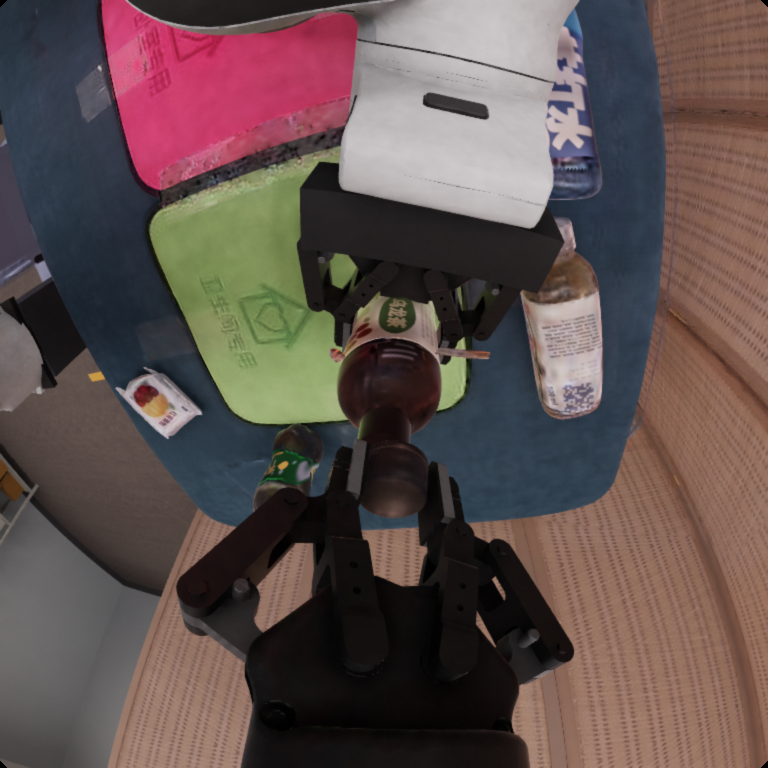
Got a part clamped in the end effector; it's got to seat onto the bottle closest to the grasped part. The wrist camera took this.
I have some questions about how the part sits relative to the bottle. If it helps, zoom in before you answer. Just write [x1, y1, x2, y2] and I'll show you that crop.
[330, 420, 460, 550]
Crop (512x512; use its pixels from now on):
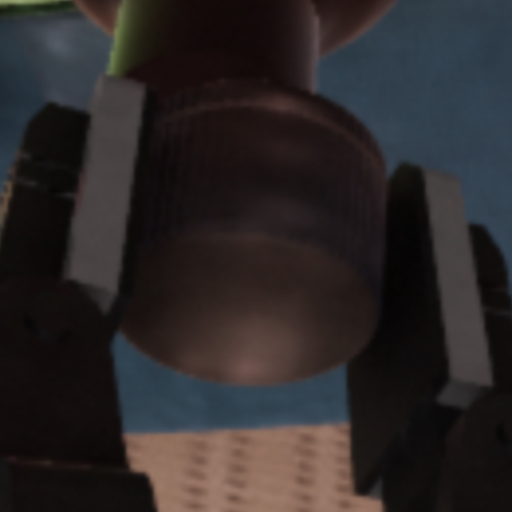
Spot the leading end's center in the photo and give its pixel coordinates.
(255, 168)
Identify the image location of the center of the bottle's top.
(206, 129)
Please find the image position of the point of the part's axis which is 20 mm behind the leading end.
(242, 298)
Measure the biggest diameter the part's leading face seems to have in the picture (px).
263 px
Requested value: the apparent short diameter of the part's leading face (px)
171 px
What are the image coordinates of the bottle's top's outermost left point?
(99, 118)
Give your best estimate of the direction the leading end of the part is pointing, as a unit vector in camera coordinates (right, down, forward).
[0.09, -0.60, 0.80]
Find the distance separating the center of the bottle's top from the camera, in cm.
19.0 cm
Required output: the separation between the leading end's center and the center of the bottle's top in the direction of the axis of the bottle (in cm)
0.82 cm
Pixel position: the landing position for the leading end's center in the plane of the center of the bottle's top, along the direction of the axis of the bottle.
(258, 120)
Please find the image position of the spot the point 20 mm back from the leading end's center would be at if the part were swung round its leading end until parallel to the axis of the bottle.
(245, 298)
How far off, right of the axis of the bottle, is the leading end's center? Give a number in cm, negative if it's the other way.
0.66
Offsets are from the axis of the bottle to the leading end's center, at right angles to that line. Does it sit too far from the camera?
No.
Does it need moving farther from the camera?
Yes.
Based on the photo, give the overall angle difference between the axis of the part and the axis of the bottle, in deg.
1°
